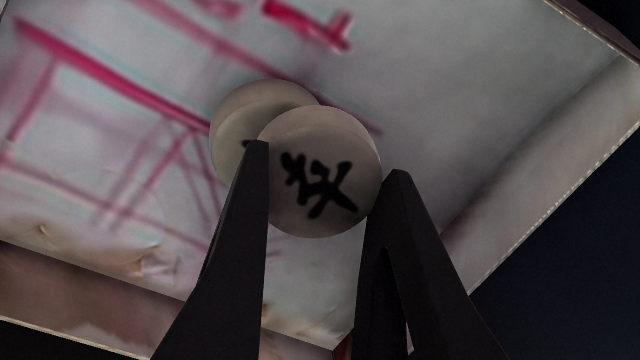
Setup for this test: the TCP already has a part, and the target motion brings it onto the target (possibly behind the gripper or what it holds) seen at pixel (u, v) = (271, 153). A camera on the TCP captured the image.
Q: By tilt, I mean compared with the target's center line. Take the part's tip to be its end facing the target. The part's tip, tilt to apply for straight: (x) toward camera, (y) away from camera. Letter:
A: x

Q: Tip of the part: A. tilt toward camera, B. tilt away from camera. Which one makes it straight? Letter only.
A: A

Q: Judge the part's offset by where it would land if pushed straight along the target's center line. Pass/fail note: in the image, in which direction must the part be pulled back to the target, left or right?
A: Left
